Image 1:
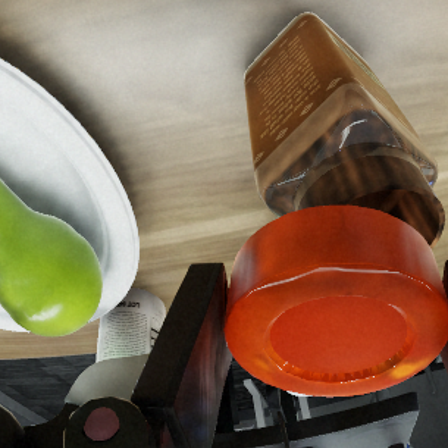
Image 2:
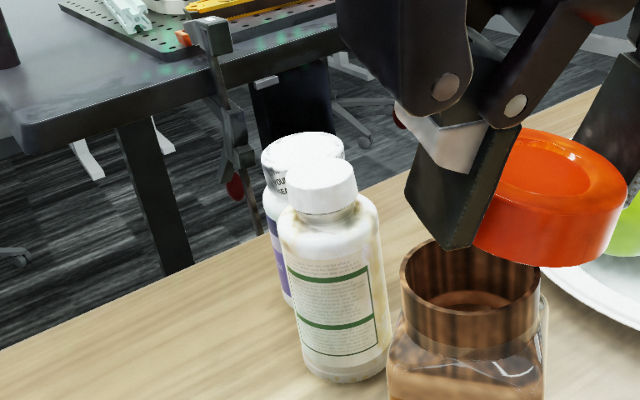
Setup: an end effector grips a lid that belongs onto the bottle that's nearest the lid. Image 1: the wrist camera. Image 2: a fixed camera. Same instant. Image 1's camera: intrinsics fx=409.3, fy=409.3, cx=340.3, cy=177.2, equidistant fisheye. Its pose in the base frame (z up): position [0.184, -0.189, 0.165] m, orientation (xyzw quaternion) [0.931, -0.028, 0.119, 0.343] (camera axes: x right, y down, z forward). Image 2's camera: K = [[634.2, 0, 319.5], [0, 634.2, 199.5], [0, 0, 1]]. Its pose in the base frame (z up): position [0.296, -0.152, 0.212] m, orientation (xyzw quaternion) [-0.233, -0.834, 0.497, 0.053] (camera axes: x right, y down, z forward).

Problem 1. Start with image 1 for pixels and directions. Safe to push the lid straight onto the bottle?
No. Swing the lid's rear end 8° right and 11° away from the camera, pivoting on its leading end. Shift the lid 13 mm right and 8 mm away from the camera. Then push it straight on.
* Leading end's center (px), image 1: (335, 288)
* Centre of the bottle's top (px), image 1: (377, 241)
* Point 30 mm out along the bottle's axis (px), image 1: (419, 345)
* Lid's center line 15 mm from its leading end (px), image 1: (339, 345)
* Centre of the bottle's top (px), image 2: (467, 269)
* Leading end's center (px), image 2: (520, 214)
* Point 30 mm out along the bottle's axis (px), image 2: (464, 173)
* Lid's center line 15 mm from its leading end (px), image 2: (536, 165)
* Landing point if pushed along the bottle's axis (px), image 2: (519, 258)
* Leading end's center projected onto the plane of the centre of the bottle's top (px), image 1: (321, 239)
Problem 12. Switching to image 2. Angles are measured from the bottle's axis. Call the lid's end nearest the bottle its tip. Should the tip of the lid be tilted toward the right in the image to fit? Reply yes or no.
yes
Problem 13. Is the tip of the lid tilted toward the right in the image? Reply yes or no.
no
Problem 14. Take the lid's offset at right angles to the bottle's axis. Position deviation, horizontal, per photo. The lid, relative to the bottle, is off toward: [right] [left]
Right
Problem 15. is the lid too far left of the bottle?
no
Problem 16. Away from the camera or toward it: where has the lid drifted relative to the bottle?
Away from it
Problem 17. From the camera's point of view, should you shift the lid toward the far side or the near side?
The near side
